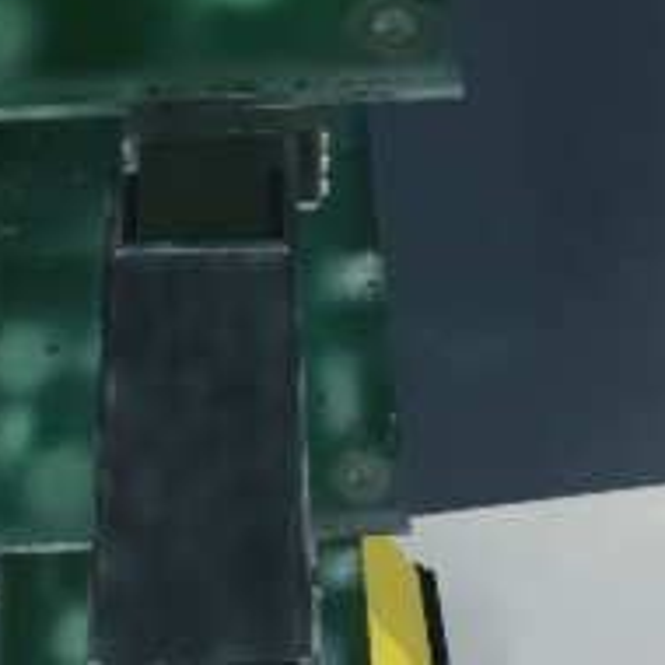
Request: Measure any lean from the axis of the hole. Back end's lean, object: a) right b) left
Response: b

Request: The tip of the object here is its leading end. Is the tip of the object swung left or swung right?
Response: It's swung right.

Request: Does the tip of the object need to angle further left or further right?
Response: Further left

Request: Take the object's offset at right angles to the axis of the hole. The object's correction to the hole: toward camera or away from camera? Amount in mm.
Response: Away from camera, 4.5 mm.

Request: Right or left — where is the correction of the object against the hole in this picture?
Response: Right

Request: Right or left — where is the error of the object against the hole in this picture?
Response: Left
